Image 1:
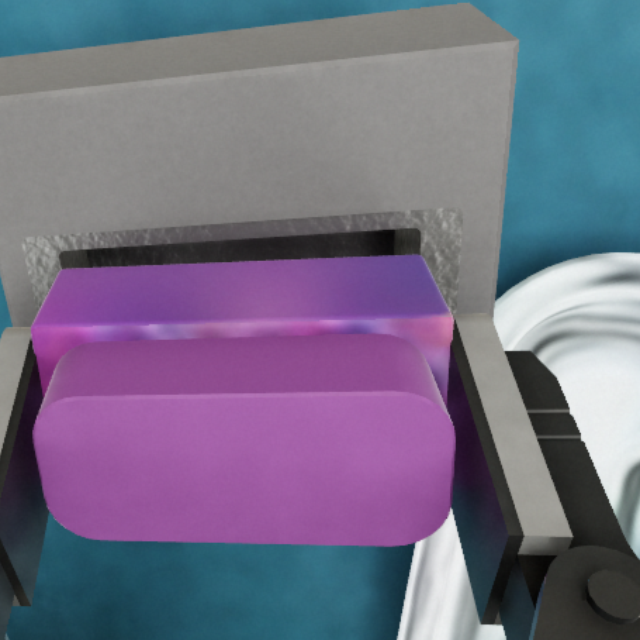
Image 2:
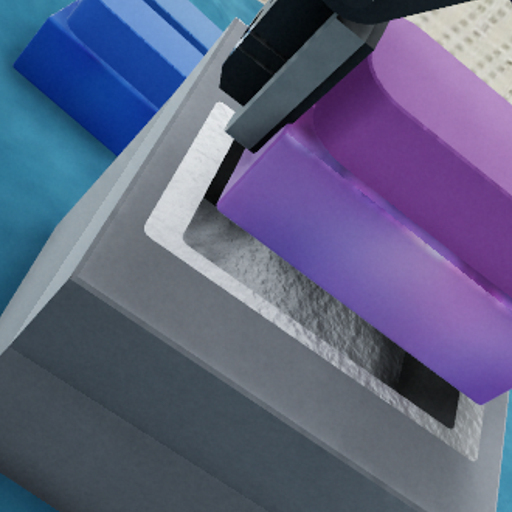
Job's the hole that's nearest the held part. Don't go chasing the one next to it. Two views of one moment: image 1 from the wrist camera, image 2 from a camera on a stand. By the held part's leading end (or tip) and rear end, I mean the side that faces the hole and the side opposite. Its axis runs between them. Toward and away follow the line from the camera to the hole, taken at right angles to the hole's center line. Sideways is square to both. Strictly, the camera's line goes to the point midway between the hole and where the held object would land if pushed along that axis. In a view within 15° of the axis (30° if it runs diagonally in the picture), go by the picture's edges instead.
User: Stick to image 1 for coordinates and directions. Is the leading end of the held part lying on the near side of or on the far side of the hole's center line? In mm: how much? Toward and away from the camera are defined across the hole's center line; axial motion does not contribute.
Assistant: near side, 0.4 mm

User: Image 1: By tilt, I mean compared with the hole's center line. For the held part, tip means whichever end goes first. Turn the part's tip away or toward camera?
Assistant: toward

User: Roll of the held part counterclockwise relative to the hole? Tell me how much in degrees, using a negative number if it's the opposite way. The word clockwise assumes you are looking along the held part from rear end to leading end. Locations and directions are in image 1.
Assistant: -1.4

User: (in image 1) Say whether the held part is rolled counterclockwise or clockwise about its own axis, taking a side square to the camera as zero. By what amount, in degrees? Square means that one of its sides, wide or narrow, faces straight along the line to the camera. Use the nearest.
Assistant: counterclockwise, 1.3 degrees
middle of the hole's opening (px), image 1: [237, 316]
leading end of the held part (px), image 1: [237, 337]
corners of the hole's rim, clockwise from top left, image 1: [57, 251], [421, 227], [415, 380], [85, 390]
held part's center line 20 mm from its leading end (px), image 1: [239, 404]
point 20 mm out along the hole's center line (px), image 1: [239, 384]
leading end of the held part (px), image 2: [366, 258]
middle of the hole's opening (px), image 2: [343, 277]
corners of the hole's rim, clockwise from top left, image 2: [239, 129], [473, 307], [453, 433], [180, 240]
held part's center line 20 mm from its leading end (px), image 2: [441, 200]
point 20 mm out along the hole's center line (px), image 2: [412, 228]
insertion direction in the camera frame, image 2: [-0.55, 0.48, 0.69]
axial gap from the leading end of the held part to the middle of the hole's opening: 7.3 mm
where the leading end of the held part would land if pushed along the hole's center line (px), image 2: [343, 275]
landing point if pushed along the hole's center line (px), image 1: [236, 314]
